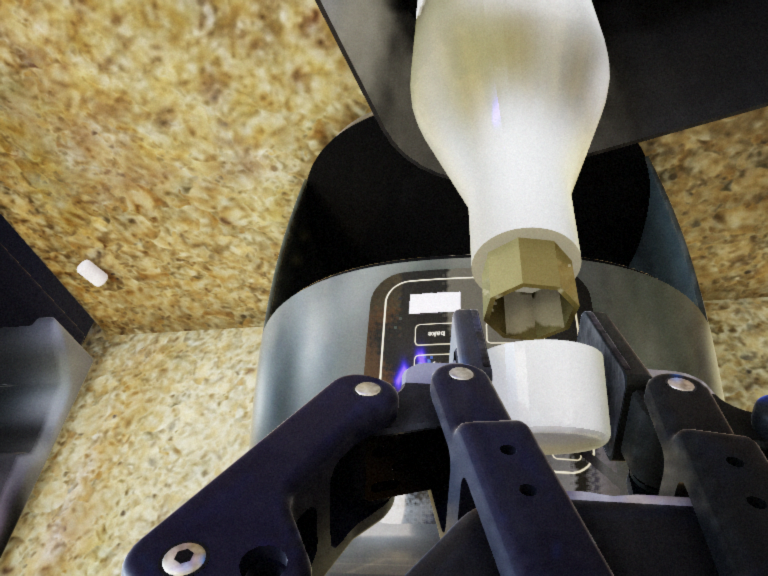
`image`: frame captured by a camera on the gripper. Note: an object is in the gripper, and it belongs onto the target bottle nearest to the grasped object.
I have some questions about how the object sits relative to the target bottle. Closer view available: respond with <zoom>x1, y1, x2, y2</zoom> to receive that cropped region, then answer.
<zoom>380, 200, 680, 500</zoom>
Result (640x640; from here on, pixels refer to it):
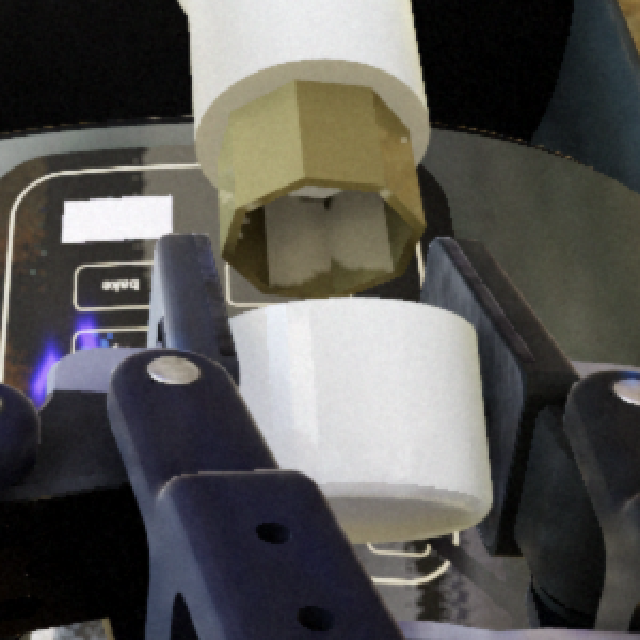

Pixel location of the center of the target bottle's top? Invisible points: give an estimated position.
[321, 241]

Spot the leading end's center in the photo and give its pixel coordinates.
[335, 345]

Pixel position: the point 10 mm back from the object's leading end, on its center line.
[341, 430]

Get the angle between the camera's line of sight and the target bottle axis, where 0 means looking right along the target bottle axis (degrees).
51

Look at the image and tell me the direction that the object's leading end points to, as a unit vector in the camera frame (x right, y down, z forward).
[0.04, -0.90, 0.43]

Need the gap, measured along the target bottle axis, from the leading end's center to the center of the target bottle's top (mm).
17.5

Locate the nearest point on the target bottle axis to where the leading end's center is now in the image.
[333, 358]

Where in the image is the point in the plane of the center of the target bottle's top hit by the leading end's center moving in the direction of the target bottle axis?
[322, 228]

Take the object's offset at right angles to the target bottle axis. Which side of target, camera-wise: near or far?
Near.

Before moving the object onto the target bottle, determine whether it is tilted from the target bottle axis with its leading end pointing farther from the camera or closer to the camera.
closer

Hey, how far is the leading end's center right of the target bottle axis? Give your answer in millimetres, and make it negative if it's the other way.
0.3

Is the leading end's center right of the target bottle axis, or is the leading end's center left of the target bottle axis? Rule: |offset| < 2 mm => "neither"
neither

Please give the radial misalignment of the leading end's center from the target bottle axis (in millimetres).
2.7
